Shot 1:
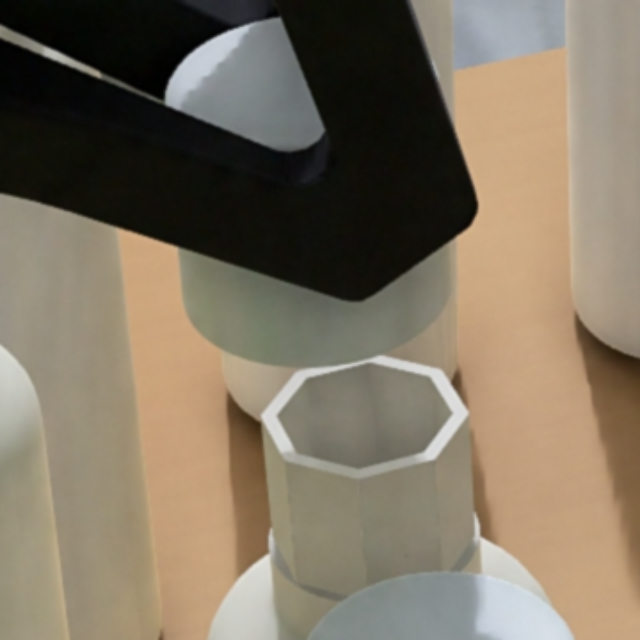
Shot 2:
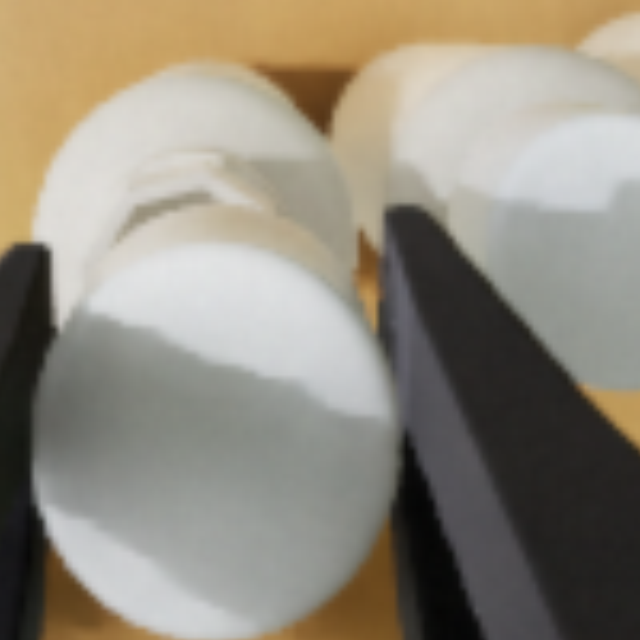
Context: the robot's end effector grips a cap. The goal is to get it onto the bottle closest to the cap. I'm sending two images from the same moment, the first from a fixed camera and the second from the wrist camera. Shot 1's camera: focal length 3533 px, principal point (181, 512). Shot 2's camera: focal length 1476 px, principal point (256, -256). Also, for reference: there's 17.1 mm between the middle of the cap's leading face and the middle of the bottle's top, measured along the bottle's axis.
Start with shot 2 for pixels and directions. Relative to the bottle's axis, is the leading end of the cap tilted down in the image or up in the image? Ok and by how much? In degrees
down, 0.2 degrees
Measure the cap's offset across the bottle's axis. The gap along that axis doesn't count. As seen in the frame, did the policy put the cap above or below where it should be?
Below
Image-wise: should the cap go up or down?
Up
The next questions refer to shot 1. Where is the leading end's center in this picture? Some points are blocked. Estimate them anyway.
(317, 291)
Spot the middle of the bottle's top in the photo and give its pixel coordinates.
(364, 414)
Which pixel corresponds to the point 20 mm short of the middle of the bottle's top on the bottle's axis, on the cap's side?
(351, 243)
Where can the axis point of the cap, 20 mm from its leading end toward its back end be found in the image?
(303, 107)
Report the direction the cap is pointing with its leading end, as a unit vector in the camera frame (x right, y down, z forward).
[0.09, 0.78, 0.62]
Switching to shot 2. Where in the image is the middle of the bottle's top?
(188, 283)
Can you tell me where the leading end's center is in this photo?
(219, 366)
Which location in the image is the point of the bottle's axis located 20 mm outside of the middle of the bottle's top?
(181, 325)
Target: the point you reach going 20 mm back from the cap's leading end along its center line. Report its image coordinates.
(216, 429)
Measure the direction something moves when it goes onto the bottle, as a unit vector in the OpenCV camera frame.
[-0.02, 0.20, 0.98]
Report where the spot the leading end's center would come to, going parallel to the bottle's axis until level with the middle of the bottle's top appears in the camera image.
(220, 325)
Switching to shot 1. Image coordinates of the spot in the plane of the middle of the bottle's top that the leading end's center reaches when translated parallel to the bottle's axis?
(329, 437)
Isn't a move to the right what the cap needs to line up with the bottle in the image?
Yes
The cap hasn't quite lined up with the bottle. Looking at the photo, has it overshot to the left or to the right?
It has overshot to the left.
